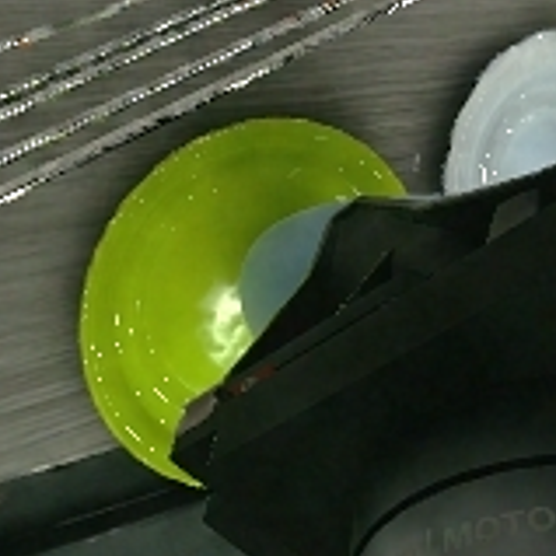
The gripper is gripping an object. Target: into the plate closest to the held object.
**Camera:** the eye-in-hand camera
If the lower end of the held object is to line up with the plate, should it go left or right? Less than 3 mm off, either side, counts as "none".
left
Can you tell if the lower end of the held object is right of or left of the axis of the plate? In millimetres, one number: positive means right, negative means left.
+8
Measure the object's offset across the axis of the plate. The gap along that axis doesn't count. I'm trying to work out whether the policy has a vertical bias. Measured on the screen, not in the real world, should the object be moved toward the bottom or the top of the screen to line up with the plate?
Bottom
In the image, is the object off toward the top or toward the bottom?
Top
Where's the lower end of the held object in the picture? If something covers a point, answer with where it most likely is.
[298, 282]
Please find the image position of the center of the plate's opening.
[273, 304]
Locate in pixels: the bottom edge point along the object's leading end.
[302, 348]
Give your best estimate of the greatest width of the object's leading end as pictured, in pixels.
134 px
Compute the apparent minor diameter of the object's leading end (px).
116 px
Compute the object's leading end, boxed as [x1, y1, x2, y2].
[237, 217, 355, 349]
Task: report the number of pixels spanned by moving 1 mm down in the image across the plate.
2.4
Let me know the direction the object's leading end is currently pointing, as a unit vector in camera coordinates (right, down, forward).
[-0.43, 0.07, 0.90]
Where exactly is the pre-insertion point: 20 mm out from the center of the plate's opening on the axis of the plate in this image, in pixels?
[293, 320]
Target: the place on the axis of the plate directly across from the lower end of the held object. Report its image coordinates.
[279, 309]
